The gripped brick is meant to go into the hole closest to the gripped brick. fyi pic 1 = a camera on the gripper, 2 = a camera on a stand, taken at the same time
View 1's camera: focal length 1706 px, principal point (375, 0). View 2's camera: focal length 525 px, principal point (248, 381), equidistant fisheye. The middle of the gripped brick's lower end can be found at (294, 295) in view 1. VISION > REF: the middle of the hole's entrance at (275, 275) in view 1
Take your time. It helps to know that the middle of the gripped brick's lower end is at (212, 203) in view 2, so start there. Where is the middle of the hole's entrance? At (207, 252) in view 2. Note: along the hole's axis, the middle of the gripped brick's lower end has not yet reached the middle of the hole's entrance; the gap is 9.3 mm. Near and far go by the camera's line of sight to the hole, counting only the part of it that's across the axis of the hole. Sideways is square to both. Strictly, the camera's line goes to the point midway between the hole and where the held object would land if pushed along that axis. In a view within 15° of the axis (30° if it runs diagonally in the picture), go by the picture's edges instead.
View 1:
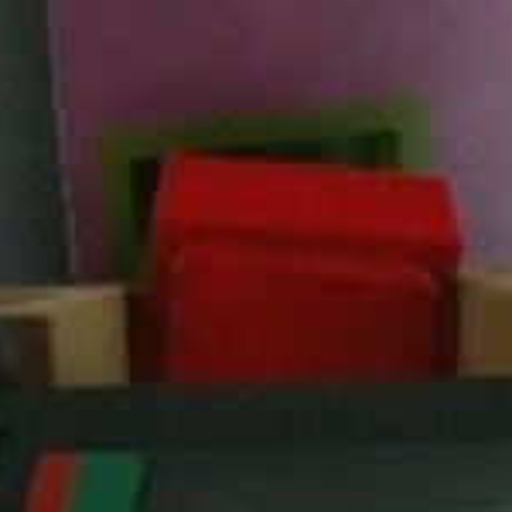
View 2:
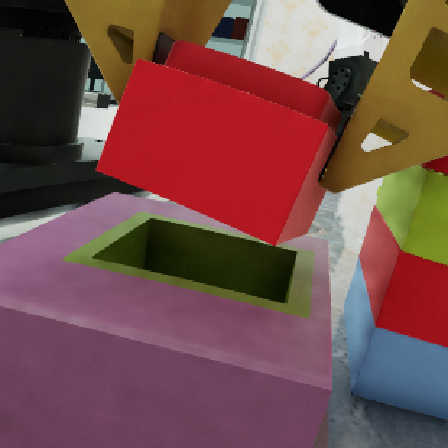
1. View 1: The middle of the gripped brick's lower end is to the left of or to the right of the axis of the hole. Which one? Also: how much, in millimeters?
0.8 mm right
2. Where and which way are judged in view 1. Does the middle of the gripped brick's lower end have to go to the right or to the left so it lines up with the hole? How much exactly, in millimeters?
0.8 mm left
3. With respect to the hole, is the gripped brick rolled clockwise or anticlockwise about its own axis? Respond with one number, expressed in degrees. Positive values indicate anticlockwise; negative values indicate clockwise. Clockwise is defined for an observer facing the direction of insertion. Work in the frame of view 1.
-9.4
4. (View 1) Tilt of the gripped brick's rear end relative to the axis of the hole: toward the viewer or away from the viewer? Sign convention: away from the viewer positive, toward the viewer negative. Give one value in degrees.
1.7
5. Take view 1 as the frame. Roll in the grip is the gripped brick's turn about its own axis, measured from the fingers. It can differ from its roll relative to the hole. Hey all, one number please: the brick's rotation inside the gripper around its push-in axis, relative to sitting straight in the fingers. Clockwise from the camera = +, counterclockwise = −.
6.0°
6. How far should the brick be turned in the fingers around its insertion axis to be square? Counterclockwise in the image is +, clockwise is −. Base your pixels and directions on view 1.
6.0°
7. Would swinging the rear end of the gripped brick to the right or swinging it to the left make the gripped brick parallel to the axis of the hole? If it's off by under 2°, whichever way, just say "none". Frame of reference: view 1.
right
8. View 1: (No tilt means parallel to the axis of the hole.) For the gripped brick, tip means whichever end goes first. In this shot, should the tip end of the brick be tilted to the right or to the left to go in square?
It should be tilted to the left.
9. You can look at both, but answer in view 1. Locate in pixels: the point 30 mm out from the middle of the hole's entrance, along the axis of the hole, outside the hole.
(319, 359)
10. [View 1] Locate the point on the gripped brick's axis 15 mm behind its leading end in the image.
(294, 354)
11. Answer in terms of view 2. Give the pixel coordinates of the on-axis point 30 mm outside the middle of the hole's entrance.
(241, 90)
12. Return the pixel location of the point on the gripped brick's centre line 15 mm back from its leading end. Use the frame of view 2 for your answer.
(245, 125)
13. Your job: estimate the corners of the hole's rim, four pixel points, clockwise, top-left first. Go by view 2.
(90, 257), (151, 217), (297, 251), (287, 304)
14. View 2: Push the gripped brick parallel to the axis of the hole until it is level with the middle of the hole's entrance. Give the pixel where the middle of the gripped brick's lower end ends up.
(203, 252)
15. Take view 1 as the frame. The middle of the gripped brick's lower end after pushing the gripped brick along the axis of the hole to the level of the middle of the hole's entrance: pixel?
(281, 272)
